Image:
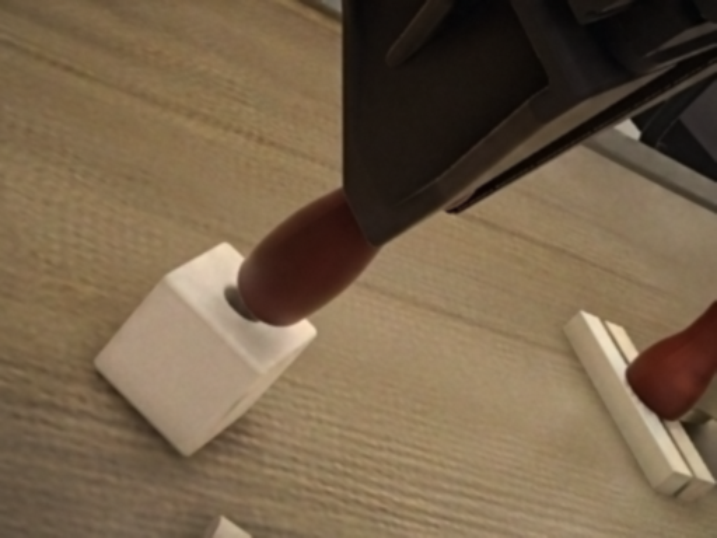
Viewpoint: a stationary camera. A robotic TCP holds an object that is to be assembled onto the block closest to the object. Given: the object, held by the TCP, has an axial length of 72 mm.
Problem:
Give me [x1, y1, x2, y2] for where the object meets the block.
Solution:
[30, 100, 420, 490]
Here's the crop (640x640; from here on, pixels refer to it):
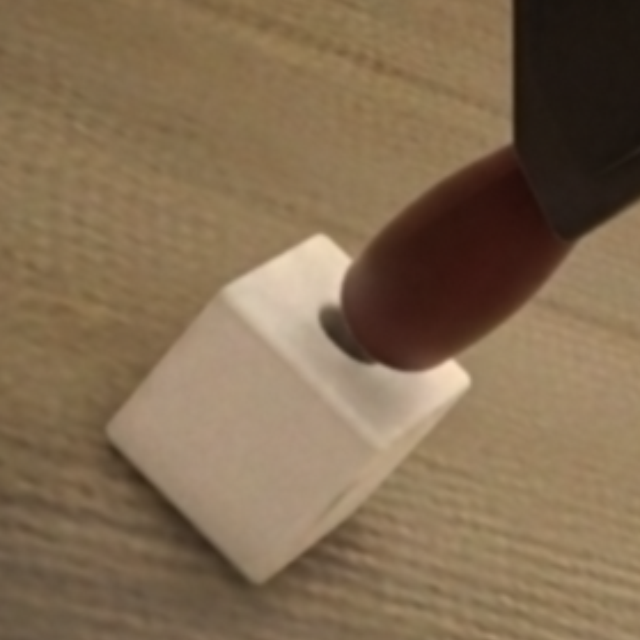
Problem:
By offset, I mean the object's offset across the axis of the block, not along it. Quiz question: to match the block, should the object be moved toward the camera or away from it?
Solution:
Away from it
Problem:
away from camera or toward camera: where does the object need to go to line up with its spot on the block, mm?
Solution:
away from camera, 1.2 mm
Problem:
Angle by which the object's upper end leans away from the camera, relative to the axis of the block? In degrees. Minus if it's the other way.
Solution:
-28
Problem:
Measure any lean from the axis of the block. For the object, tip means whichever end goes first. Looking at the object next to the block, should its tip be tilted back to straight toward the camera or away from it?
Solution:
Its tip should be tilted back toward the camera.
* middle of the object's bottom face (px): [399, 310]
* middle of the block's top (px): [354, 333]
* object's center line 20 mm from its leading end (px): [474, 251]
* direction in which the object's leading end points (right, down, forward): [-0.50, 0.37, 0.79]
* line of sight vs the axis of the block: 62 degrees
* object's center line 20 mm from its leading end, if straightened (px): [495, 202]
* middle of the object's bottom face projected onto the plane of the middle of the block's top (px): [365, 348]
